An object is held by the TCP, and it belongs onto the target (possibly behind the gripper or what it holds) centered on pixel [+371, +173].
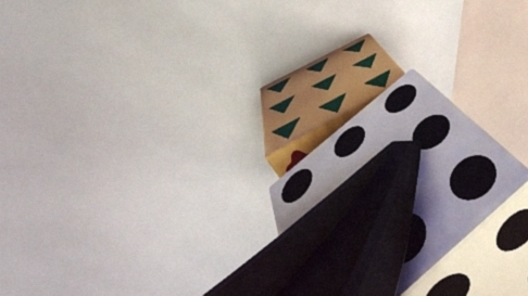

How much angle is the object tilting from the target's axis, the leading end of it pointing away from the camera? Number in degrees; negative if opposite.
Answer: -2
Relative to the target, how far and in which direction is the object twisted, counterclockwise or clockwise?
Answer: It's twisted 12° counterclockwise.
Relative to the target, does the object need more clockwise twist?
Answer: Yes.
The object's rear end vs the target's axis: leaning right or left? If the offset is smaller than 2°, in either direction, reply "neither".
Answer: Right
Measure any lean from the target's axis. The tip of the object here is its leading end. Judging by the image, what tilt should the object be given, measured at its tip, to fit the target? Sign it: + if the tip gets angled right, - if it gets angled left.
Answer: 4°
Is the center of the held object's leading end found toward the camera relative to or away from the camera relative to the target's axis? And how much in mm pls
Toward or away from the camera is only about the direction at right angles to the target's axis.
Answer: Toward, 7.3 mm
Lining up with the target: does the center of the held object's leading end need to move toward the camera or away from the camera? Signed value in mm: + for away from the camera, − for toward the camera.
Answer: 7.3
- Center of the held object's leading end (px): (388, 174)
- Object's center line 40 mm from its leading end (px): (446, 265)
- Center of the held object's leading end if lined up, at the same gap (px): (381, 196)
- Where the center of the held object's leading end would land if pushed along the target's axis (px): (377, 152)
